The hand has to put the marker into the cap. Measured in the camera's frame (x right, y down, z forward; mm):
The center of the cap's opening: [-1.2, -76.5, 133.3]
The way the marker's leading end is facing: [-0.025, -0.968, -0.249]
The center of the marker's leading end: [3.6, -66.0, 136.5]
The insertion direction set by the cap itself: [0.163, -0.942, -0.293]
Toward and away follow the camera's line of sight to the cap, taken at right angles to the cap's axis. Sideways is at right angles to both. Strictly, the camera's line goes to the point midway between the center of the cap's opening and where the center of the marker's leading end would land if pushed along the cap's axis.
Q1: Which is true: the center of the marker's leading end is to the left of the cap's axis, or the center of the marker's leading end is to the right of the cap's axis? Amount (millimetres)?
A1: Right, 7 mm
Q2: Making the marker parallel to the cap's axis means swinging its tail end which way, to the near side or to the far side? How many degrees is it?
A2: Far side, 3°
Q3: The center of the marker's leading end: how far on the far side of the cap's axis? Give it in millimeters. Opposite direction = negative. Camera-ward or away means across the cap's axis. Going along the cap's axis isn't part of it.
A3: 0
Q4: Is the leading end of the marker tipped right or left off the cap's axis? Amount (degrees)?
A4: Left, 11°
